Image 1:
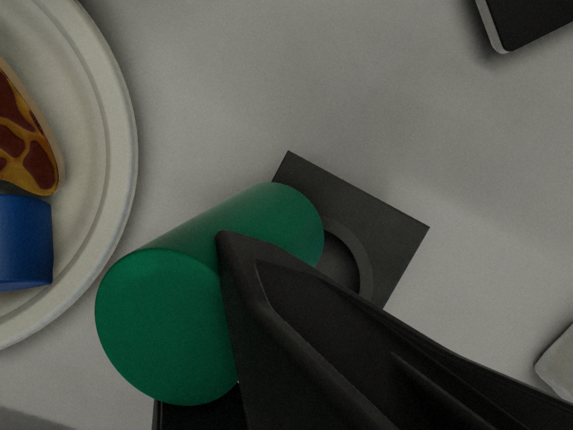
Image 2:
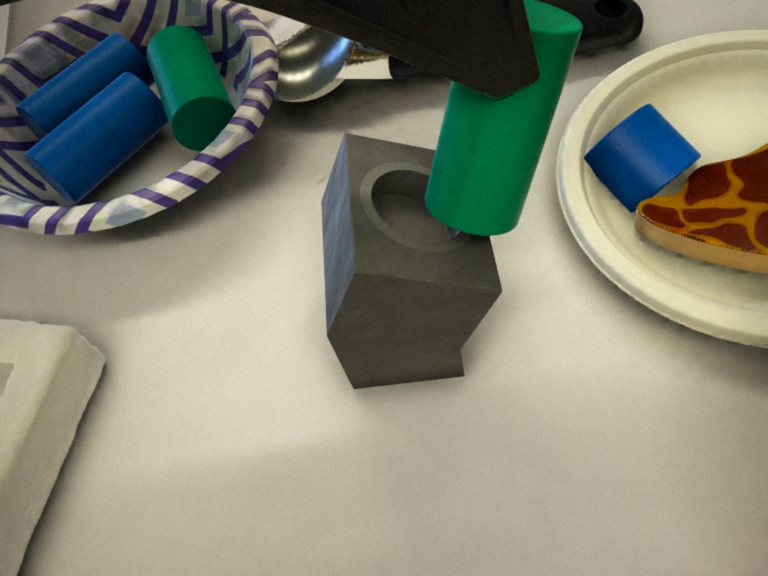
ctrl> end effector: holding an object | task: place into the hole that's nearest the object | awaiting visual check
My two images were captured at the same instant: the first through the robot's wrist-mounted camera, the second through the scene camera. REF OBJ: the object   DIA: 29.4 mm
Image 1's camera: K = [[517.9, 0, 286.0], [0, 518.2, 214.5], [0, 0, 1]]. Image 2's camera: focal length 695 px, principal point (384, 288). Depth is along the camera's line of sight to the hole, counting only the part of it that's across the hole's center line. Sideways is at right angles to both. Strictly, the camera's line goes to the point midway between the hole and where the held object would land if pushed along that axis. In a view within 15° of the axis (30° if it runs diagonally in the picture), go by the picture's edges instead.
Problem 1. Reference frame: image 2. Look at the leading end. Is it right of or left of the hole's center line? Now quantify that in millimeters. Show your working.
Leading end at (471, 209), hole at (418, 204)
Gap along the axis ≈ 9.6 mm
Pushed straight in, it lands at (459, 230)
Its miss has a component of 48.2 px right
Scale that way ≈ 3.16 px/mm
Offset = 48.2 / 3.16 = 15.3 mm
Answer: right, 15.3 mm

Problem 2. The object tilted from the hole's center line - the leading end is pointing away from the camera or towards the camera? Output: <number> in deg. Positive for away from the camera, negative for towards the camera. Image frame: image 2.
-10

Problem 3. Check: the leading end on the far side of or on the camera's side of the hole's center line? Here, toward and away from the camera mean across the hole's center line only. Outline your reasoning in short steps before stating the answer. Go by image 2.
Image 2: leading end at (471, 209), hole at (418, 204)
Image 1: leading end at (272, 234), hole at (306, 280)
Let g be the gap along the axis, d the offset away from image 2's camera, and s the offset to the right in image 2
s ≈ 15.2 mm
In image 2 it looks 5.9 mm out along the axis: 0.76 g + 0.65 d - 0.03 s = 5.9
In image 1 it looks 3.6 mm out along the axis: 0.25 g + 0.95 d + 0.16 s = 3.6
Solving: g = 9.4 mm, d = -1.3 mm
Answer: camera's side

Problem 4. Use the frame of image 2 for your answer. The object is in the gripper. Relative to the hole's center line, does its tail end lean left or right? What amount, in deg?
left, 12°

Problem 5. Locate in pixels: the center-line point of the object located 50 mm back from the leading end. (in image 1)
(191, 309)

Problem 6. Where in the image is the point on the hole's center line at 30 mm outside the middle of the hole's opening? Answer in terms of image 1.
(276, 292)

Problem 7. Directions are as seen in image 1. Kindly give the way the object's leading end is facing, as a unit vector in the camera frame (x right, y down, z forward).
[0.28, -0.25, 0.93]

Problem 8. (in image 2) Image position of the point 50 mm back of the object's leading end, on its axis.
(516, 47)

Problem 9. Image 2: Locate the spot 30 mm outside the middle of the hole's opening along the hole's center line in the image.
(453, 132)

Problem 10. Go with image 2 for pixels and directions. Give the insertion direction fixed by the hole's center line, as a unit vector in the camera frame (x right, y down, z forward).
[-0.30, 0.60, 0.74]

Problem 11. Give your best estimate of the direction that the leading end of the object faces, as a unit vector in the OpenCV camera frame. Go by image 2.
[-0.16, 0.78, 0.60]

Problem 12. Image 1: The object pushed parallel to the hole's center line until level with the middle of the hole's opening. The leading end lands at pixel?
(282, 233)
